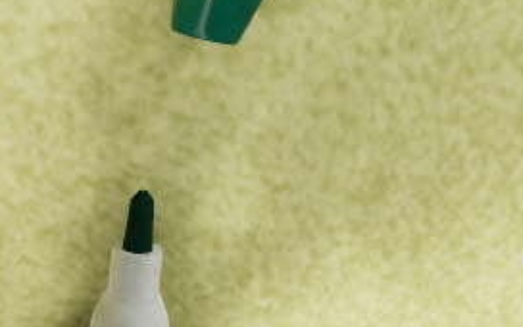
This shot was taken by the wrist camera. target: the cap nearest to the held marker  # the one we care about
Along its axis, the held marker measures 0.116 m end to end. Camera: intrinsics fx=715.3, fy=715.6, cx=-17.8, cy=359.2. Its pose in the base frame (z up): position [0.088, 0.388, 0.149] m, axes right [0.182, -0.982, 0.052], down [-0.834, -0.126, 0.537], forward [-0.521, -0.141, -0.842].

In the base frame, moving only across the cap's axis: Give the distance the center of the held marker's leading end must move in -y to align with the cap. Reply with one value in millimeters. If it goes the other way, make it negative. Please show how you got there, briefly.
Move right ≈ 2.0 mm, along [0.00, -0.94, 0.33]
Move away from the camera ≈ 2.2 mm, along [0.00, -0.33, -0.94]
y: 2.0 × -0.94 + 2.2 × -0.33 = -2.6 mm
Final answer: +2.6
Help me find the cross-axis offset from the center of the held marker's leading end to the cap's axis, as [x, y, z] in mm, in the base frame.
[0.0, -2.6, -1.4]
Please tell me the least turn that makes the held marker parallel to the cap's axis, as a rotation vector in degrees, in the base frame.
[0, -4, -10]
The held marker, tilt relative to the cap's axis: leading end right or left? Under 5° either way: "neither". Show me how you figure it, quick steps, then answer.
Leading end at [143, 190]
20 mm back along its center line: [133, 285]
If it were straight, that would be at [115, 281]
The difference has a component of 18.9 px right
At about 4.8 px/mm, that's 18.9 / 4.8 = 3.9 mm
Its tail end leans asin(3.9 / 20) = 11° that way, so its leading end points left
Final answer: Left
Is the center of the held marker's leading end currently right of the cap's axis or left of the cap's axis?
Left
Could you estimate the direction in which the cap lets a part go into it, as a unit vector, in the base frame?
[1.00, 0.00, 0.00]
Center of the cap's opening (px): [203, 36]
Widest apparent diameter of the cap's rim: 63 px
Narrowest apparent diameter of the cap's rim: 5 px
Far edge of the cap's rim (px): [204, 34]
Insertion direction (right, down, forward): [0.18, -0.83, -0.52]
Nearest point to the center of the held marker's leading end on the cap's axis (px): [154, 190]
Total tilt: 11°
